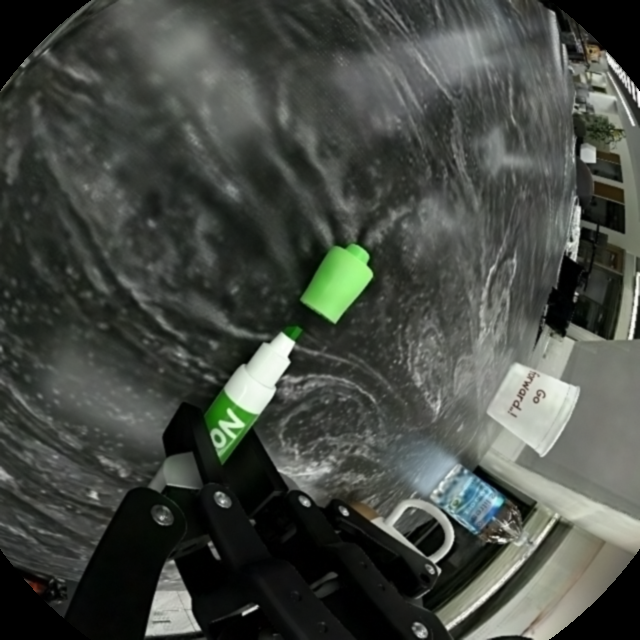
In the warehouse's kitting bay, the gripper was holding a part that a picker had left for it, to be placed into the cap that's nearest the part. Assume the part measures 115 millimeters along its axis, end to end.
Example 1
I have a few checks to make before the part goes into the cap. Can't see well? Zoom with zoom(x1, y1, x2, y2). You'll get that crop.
zoom(200, 270, 350, 420)
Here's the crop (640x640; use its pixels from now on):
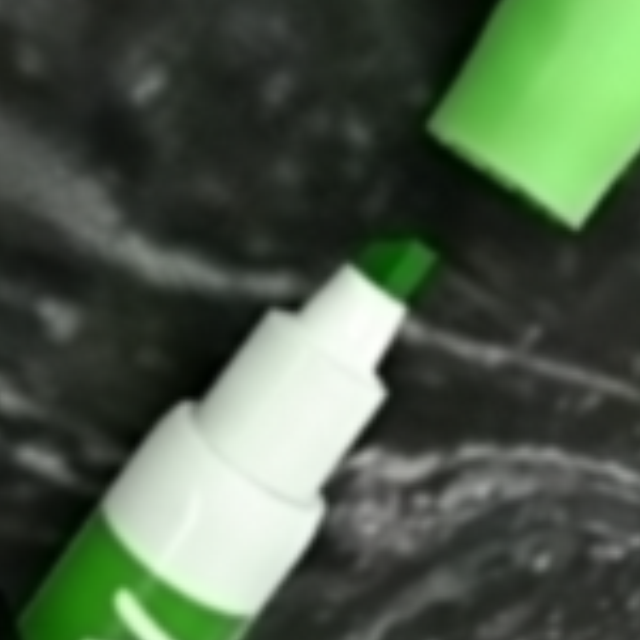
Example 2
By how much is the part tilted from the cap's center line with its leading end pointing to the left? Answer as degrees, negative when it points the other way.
-2
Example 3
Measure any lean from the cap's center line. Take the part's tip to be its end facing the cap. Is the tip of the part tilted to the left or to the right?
The tip is tilted to the right.
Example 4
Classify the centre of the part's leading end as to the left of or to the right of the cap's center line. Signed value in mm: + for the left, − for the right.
2.7
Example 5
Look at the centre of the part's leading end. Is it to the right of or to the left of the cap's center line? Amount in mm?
left, 2.7 mm
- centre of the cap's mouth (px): (500, 179)
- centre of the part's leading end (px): (418, 241)
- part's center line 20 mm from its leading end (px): (278, 432)
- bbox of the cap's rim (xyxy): [438, 136, 562, 222]
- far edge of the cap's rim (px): (497, 181)
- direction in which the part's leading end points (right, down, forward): [0.59, -0.80, 0.06]
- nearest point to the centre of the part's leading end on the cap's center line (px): (445, 259)
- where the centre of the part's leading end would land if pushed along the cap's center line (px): (474, 160)
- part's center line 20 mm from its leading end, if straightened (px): (285, 435)
